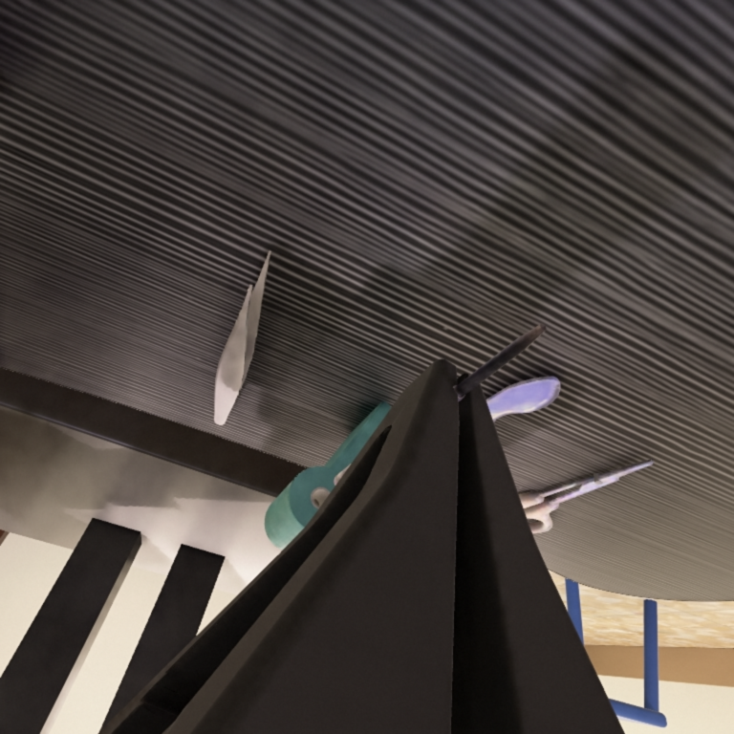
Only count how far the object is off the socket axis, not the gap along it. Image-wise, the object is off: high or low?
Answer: Low

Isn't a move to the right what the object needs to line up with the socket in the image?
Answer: Yes

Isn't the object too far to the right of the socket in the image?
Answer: No

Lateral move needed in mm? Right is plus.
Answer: 2 mm
